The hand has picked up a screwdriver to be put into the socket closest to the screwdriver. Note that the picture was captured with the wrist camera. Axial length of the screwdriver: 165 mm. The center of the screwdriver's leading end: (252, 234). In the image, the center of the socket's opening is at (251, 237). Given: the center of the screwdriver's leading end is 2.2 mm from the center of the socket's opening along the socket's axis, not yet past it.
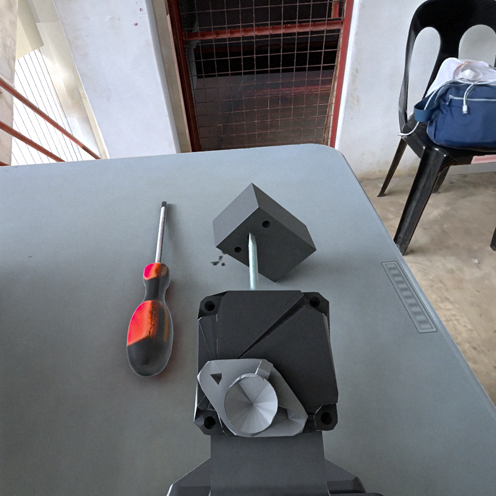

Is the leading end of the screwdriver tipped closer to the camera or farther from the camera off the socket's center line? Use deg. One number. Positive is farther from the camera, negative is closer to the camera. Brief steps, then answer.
If it were straight, the screwdriver would be seen about 40° from end-on
It's seen about 49° from end-on
Its tail end leans 49 - 40 = 9° farther from the camera, so its leading end points closer to the camera
=> -9
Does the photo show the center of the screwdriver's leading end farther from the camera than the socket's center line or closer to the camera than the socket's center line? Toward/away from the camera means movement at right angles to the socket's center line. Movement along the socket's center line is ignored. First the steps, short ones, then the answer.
Leading end at (252, 234), socket at (251, 237)
Gap along the axis ≈ 2.2 mm
Pushed straight in, it lands at (251, 232)
Its miss has a component of 4.7 px closer to the camera
Scale that way ≈ 0.99 px/mm
Offset = 4.7 / 0.99 = 4.7 mm
=> Closer
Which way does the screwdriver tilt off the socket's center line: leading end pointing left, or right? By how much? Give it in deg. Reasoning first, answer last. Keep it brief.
Leading end at (252, 234)
30 mm back along its center line: (253, 266)
If it were straight, that would be at (258, 260)
The difference has a component of 6.0 px left
At about 1.42 px/mm, that's 6.0 / 1.42 = 4.2 mm
Its tail end leans asin(4.2 / 30) = 8° that way, so its leading end points right
=> 8° right
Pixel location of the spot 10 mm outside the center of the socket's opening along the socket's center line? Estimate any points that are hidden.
(253, 245)
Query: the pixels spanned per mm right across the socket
1.3
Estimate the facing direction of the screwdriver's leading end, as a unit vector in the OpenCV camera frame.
[-0.03, -0.78, 0.62]
